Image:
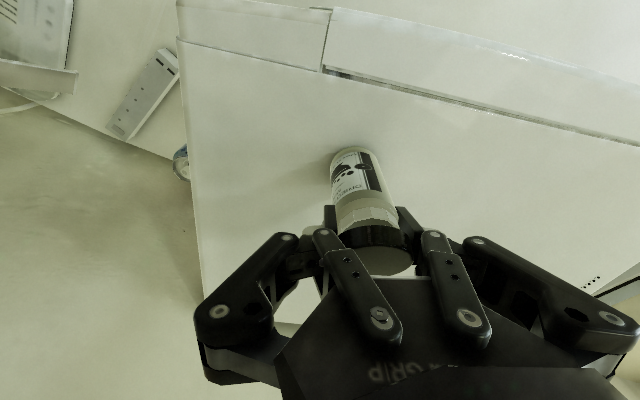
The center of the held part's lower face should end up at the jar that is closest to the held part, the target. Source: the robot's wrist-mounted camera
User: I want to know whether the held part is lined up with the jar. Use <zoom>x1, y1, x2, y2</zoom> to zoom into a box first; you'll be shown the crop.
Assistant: <zoom>320, 190, 440, 310</zoom>
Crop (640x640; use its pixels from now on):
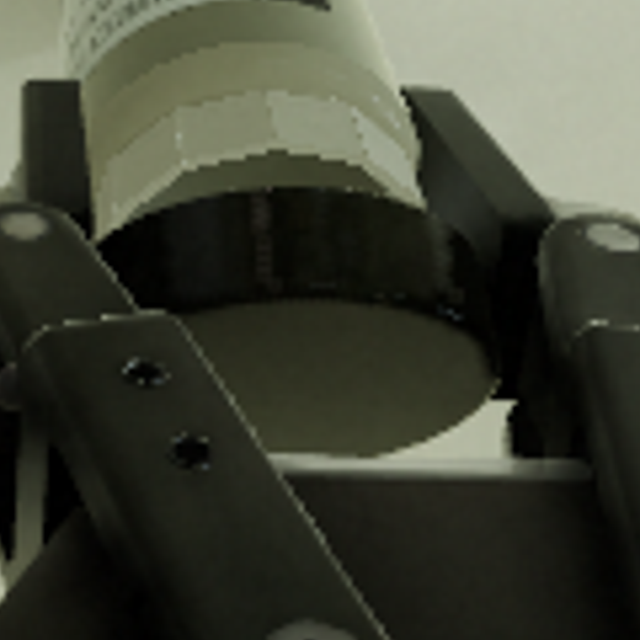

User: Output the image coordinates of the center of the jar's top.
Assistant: (262, 269)

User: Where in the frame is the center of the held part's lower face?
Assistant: (267, 294)

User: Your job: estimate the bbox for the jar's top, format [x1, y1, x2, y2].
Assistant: [94, 142, 432, 377]

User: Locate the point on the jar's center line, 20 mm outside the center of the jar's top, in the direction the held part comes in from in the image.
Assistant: (292, 412)

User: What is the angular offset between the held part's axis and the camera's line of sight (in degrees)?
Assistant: 63

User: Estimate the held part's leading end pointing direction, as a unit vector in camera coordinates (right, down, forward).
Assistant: [0.02, -0.79, 0.61]

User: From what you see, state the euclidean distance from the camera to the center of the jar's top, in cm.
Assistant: 15.8 cm

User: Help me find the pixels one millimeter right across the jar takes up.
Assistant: 8.9

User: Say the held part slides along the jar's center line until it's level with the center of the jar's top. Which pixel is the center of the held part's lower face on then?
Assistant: (258, 252)

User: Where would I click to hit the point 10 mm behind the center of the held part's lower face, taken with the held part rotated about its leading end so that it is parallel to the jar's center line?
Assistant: (283, 366)

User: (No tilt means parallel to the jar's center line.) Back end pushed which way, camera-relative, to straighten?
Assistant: Toward the camera.

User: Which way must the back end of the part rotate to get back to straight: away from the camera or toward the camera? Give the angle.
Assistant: Toward the camera, 14°

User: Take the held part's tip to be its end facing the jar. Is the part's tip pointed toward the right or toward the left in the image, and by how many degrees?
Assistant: Toward the right, 5°

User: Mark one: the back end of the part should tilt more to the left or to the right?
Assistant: right
